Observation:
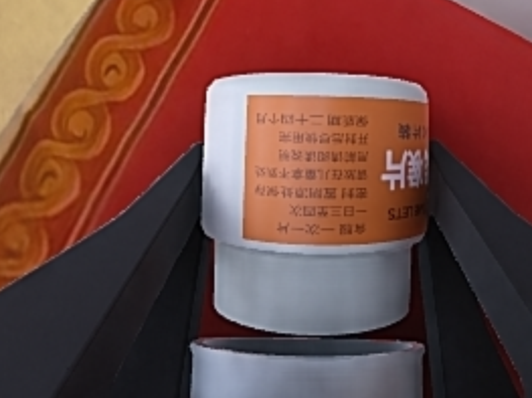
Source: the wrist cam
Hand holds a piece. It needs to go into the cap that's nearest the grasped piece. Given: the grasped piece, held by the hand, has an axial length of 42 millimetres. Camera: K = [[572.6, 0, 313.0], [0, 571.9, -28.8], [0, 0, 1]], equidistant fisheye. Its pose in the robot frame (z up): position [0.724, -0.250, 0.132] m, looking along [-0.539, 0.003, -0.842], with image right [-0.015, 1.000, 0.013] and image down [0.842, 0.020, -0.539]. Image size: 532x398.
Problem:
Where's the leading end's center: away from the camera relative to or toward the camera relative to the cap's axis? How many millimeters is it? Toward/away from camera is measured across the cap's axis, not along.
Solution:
Unclear from this view: probably between 4.0 mm toward and 14.0 mm away. A closer look or another angle would help.

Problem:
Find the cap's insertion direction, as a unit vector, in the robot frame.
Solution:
[1.00, 0.00, 0.00]

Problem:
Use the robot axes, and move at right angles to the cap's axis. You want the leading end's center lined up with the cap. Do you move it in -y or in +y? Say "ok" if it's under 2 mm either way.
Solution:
ok

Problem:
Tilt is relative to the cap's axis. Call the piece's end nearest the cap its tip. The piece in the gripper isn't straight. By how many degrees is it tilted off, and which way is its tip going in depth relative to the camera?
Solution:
15.0°, tip away from the camera

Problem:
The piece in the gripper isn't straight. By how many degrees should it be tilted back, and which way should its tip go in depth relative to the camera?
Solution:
15.0°, tip toward the camera

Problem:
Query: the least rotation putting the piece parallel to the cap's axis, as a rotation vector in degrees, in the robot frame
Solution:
[0, -15, 0]

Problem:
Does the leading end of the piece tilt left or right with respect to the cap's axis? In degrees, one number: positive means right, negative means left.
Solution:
-0.5
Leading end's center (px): (311, 305)
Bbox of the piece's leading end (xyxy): [214, 283, 408, 335]
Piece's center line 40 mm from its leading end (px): (317, 96)
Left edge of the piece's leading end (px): (215, 300)
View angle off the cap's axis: 84.8 degrees
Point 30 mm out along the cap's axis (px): (310, 192)
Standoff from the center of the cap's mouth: 8.0 mm
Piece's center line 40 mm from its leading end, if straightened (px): (314, 107)
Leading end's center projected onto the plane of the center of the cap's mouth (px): (310, 346)
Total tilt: 15.0 degrees
